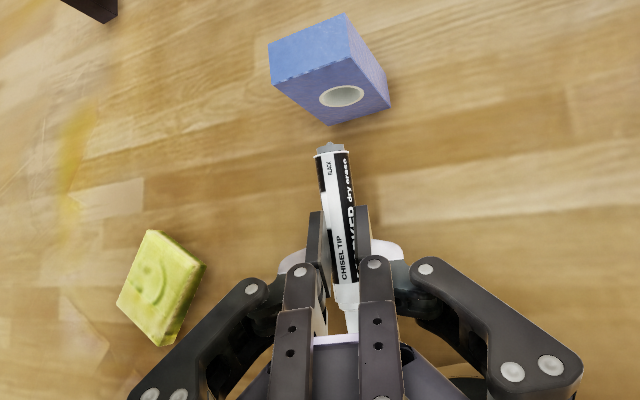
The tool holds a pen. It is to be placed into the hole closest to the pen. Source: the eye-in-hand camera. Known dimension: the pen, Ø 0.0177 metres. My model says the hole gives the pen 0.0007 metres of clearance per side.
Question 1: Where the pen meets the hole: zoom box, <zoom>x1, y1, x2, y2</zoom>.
<zoom>200, 30, 470, 300</zoom>
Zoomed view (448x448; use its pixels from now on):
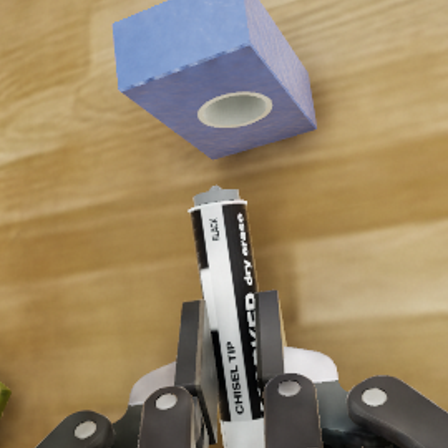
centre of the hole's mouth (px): (235, 110)
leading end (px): (214, 185)
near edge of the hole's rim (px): (233, 95)
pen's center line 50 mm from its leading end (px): (238, 351)
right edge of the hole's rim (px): (266, 106)
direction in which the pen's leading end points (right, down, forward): [-0.14, -0.99, 0.03]
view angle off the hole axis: 64 degrees
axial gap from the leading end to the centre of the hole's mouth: 21.2 mm
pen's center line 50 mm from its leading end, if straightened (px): (235, 351)
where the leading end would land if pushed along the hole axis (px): (206, 120)

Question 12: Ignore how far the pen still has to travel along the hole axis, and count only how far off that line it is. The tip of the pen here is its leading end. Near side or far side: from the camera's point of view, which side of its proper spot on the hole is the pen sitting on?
Far side

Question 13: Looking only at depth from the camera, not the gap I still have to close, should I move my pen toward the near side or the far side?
Toward the near side.

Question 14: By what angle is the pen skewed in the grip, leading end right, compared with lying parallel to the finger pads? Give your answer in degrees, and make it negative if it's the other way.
0

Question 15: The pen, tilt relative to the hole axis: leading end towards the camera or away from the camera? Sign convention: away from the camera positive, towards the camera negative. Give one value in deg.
-10

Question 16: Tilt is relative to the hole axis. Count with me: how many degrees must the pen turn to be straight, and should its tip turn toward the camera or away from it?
10 degrees, away from the camera.

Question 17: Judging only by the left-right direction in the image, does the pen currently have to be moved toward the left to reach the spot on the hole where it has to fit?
No

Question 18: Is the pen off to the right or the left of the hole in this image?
The left
